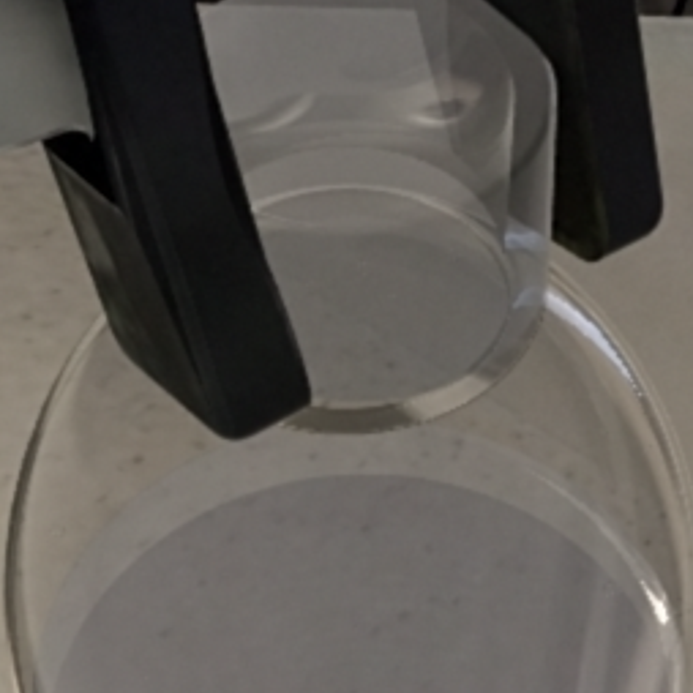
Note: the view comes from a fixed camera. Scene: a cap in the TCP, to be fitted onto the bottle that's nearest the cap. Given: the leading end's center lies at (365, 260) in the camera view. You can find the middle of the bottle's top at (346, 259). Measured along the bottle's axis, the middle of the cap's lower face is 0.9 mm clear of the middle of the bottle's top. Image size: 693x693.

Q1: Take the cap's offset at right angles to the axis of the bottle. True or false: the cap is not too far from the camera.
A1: True
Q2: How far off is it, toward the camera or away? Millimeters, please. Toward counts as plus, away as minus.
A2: +1.1 mm
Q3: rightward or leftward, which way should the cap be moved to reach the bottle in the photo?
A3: leftward
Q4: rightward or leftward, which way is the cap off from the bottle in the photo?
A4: rightward
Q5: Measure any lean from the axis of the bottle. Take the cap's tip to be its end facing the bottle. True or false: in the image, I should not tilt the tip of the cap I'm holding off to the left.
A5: False
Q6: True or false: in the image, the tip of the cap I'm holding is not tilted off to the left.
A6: True
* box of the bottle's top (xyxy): [139, 115, 549, 419]
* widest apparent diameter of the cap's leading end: 367 px
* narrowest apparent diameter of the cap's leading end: 267 px
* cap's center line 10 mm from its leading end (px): (359, 166)
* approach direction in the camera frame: [-0.03, 0.53, 0.85]
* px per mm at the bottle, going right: 12.3
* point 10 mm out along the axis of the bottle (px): (342, 167)
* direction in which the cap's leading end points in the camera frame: [0.00, 0.54, 0.84]
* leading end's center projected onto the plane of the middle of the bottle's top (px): (366, 268)
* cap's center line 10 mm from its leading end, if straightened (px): (363, 168)
